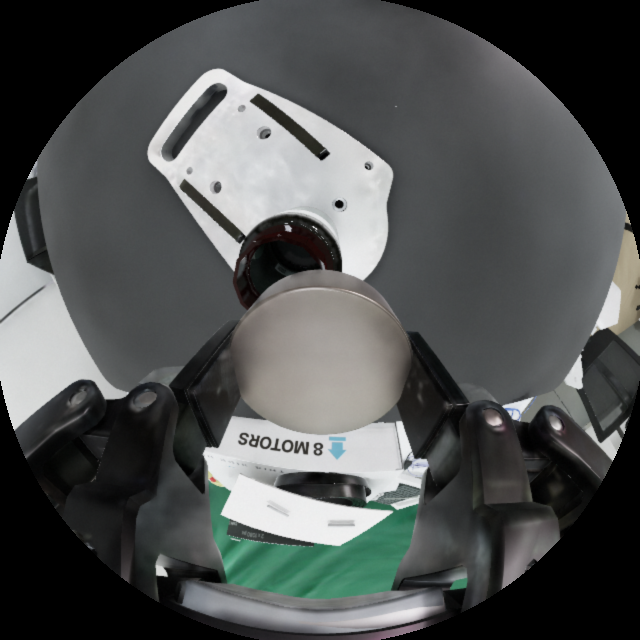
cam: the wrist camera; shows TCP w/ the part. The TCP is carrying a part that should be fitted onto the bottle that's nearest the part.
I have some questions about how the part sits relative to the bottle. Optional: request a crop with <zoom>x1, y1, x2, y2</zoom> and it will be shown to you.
<zoom>200, 110, 540, 450</zoom>
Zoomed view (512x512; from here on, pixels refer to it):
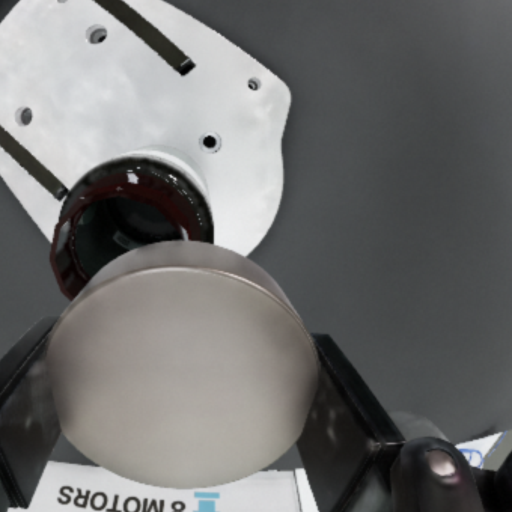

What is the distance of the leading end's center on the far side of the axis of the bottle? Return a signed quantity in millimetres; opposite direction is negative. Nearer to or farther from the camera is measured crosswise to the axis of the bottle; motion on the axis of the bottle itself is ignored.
1

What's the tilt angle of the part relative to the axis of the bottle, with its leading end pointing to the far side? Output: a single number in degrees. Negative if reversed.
6

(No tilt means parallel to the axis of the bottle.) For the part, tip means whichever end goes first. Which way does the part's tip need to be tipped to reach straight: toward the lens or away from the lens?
Toward the lens, by 6°.

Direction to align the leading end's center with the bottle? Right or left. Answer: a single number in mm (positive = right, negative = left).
-23

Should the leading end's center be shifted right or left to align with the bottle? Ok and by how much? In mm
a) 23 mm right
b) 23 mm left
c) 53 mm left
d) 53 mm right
b

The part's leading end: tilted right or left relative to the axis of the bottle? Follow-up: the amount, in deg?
Right, 1°

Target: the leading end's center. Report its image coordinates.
(182, 356)

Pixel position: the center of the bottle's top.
(118, 264)

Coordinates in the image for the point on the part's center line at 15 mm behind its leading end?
(179, 397)

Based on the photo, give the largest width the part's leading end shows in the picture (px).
228 px

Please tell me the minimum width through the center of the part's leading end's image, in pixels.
197 px

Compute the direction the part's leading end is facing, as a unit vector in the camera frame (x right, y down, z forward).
[0.04, -0.43, 0.90]

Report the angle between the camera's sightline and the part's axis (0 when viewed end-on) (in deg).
32°

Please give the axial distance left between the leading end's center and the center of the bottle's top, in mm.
37 mm

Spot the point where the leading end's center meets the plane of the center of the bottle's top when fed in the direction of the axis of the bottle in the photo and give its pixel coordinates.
(187, 284)
